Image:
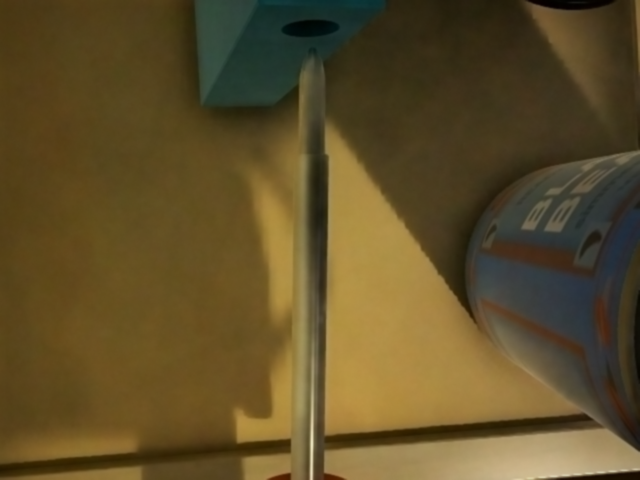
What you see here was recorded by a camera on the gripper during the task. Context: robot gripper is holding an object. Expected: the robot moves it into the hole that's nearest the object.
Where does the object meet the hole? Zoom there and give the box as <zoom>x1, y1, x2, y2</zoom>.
<zoom>160, 0, 400, 240</zoom>
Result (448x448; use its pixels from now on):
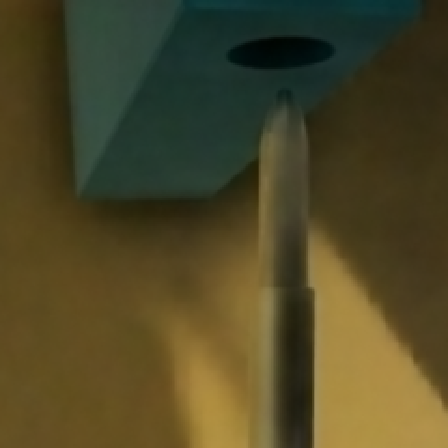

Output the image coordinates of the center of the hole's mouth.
[280, 53]

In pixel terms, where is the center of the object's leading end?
[285, 89]

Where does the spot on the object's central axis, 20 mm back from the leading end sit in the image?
[282, 270]

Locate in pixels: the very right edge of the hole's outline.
[336, 50]

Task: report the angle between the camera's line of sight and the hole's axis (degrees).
74

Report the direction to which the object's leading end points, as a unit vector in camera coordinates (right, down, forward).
[0.01, -0.99, -0.11]

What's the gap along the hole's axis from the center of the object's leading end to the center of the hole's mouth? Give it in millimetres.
2.7 mm

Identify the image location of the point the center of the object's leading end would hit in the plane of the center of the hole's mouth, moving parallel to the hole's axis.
[283, 65]

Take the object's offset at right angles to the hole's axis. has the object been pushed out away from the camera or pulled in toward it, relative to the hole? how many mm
pushed out away from the camera, 4.5 mm

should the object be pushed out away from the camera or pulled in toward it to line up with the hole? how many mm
pulled in toward the camera, 4.5 mm

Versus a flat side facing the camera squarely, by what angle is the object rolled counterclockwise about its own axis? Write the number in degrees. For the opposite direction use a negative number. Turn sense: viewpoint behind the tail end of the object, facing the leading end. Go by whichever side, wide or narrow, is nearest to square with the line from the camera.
-16

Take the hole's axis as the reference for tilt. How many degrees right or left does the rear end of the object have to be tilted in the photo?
4° right.

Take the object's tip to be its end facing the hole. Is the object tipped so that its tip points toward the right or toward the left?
Its tip points toward the right.

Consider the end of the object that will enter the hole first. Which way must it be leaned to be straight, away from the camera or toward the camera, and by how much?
Away from the camera, 4°
